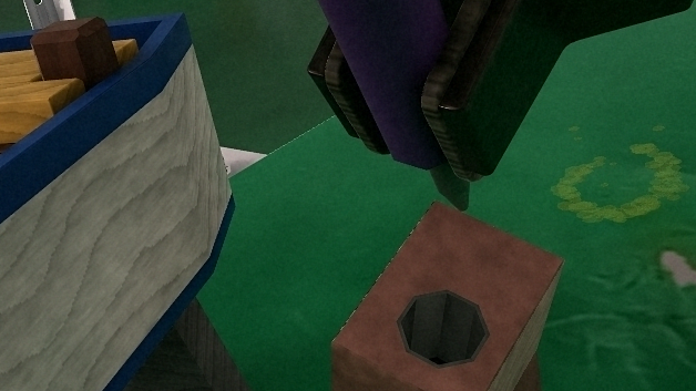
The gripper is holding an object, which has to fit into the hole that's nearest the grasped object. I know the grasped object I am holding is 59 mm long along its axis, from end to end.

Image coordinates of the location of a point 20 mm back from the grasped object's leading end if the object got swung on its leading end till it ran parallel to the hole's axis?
(479, 99)

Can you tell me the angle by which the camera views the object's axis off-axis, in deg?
34°

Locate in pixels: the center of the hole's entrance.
(442, 328)

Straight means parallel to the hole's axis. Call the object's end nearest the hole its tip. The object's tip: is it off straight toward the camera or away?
Away, by 9°.

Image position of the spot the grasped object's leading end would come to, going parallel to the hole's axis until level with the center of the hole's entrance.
(442, 330)

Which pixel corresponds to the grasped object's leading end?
(462, 206)

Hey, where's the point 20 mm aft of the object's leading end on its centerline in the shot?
(426, 117)

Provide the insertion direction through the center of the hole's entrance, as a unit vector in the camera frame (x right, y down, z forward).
[0.03, 0.63, 0.78]

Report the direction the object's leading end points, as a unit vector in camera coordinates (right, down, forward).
[0.34, 0.52, 0.78]

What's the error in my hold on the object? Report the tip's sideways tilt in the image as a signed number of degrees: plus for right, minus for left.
17°

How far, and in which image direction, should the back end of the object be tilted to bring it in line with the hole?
17° to the right

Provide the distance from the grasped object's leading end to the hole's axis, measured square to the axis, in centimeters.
0.04 cm
